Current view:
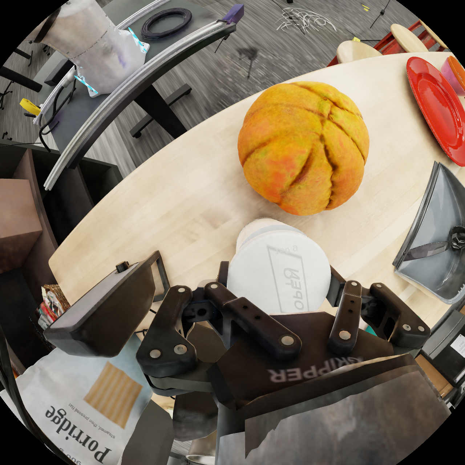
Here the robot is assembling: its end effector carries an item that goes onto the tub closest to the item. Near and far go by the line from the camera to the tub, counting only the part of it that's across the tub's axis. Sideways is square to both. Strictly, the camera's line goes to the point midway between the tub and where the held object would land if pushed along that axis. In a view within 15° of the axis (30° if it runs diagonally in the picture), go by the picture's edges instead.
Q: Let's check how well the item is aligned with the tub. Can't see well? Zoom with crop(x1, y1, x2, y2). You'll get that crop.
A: crop(160, 160, 330, 330)
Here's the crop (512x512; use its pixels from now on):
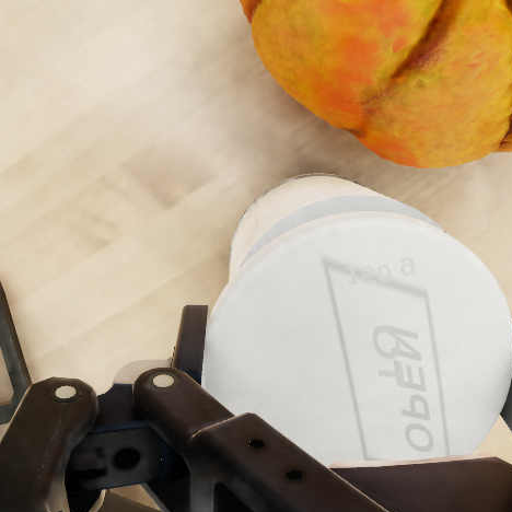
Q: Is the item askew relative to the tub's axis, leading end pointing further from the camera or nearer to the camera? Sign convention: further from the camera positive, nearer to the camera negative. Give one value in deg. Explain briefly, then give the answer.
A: Leading end at (359, 366)
10 mm back along its center line: (367, 384)
If it were straight, that would be at (366, 382)
The difference has a component of 1.9 px further from the camera
At about 3.75 px/mm, that's 1.9 / 3.75 = 0.5 mm
Its back end leans asin(0.5 / 10) = 3° that way, so its leading end points nearer to the camera
Answer: -3
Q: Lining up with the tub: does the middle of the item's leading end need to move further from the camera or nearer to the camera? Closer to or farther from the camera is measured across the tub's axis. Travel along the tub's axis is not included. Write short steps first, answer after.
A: Leading end at (359, 366), tub at (355, 324)
Gap along the axis ≈ 20.5 mm
Pushed straight on, it lands at (346, 340)
Its miss has a component of 9.5 px further from the camera
Scale that way ≈ 3.27 px/mm
Offset = 9.5 / 3.27 = 2.9 mm
Answer: Nearer
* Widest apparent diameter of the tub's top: 258 px
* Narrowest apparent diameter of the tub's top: 239 px
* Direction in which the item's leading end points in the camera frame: [0.03, -0.17, 0.98]
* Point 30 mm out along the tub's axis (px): (377, 363)
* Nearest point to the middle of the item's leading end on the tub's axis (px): (369, 349)
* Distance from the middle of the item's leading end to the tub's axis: 5.1 mm
